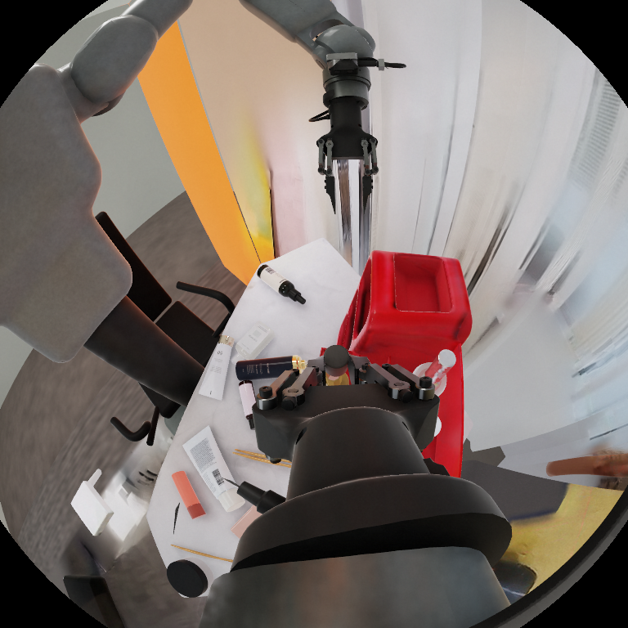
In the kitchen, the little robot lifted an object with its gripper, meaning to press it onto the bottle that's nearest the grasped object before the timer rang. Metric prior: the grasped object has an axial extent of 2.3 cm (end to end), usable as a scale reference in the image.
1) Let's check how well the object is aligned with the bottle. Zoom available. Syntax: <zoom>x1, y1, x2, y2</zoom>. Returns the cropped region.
<zoom>300, 320, 400, 420</zoom>
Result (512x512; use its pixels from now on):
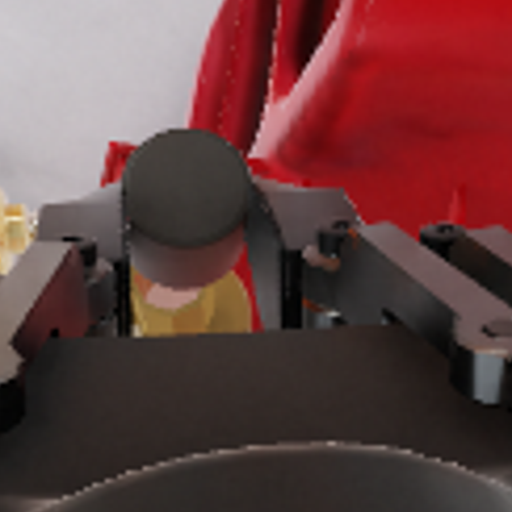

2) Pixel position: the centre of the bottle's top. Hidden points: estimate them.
[169, 277]

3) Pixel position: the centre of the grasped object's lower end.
[183, 234]

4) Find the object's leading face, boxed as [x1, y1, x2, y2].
[121, 178, 244, 292]

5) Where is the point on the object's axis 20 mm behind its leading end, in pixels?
[186, 192]

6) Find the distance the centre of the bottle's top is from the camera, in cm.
27.4 cm

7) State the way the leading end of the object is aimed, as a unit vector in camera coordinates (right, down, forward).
[0.05, 0.53, 0.84]

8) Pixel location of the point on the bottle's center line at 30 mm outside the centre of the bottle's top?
[160, 222]

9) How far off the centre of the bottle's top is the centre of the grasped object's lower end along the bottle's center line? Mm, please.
Hard to tell at this size: roughly 12 to 40 mm. A closer look would settle it.

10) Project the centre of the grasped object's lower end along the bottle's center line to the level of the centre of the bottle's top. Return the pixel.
[191, 299]

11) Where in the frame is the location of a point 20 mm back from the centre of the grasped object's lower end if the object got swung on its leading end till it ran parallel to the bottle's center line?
[177, 190]

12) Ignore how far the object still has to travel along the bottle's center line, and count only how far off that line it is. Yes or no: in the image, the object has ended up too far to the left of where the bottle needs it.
No

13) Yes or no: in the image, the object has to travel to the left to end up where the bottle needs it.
Yes

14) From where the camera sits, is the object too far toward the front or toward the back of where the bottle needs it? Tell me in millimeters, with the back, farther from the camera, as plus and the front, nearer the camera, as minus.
-5 mm

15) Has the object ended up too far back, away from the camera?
No
